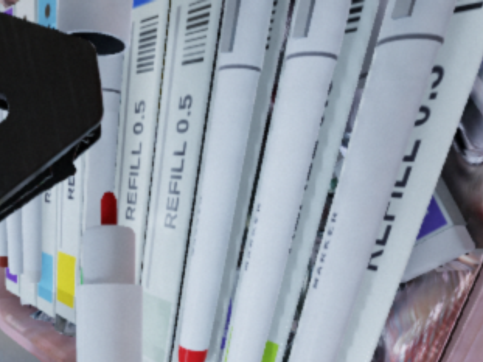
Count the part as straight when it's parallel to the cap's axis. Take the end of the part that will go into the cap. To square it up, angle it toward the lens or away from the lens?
Toward the lens
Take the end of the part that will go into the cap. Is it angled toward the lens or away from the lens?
Away from the lens
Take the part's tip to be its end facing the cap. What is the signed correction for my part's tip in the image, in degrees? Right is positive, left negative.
3°
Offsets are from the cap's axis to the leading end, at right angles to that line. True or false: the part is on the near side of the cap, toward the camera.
True
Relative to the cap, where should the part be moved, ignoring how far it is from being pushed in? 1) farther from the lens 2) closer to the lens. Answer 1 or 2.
1
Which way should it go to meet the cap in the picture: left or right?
Left
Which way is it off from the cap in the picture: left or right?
Right
